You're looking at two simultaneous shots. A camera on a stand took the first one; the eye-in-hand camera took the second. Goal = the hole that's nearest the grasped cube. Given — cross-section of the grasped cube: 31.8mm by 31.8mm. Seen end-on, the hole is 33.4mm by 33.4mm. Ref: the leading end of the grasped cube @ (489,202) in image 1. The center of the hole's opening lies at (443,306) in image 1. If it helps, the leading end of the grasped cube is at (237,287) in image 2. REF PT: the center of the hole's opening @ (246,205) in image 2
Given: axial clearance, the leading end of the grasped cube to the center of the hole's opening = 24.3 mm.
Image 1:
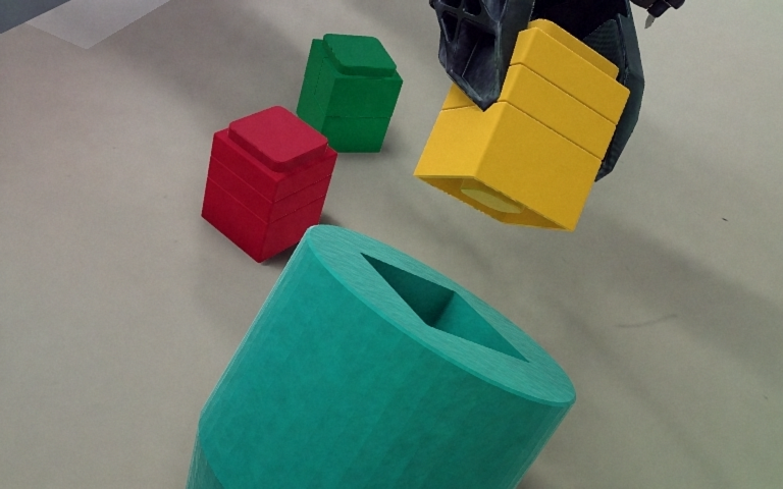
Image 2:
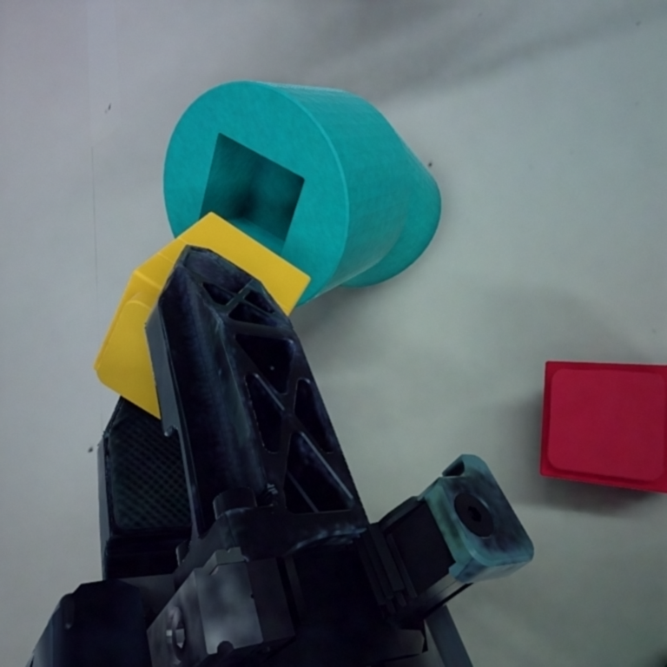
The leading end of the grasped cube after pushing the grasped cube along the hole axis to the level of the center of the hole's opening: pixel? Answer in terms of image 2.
(284,268)
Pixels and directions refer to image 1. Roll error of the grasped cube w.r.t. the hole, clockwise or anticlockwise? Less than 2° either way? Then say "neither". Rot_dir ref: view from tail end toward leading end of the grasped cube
clockwise
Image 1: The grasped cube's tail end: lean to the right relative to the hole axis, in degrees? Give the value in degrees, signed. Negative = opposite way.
-10
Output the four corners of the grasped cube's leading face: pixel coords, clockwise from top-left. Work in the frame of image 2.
(210,210), (311,278), (260,355), (168,296)
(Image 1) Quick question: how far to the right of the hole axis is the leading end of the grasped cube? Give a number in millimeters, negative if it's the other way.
-3.9
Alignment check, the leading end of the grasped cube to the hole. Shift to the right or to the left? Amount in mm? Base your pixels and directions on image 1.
3.9 mm right
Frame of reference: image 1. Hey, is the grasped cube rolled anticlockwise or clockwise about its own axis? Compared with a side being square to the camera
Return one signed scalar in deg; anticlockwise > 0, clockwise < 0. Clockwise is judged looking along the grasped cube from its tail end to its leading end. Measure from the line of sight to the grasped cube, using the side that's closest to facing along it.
30
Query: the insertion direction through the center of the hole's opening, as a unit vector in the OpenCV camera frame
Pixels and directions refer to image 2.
[0.47, -0.33, 0.82]
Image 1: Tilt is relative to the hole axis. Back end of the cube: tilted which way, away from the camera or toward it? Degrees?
Away from the camera, 15°
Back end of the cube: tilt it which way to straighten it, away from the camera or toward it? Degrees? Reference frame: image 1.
Toward the camera, 15°
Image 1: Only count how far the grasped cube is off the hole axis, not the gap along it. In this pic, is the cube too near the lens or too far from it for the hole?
Too far
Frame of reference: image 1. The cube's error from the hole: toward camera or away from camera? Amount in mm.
Away from camera, 22.6 mm.
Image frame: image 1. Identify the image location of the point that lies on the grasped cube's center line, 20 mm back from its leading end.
(519,131)
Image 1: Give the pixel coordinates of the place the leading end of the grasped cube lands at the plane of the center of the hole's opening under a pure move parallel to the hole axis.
(439,282)
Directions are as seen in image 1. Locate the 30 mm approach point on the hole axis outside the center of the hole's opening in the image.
(514,195)
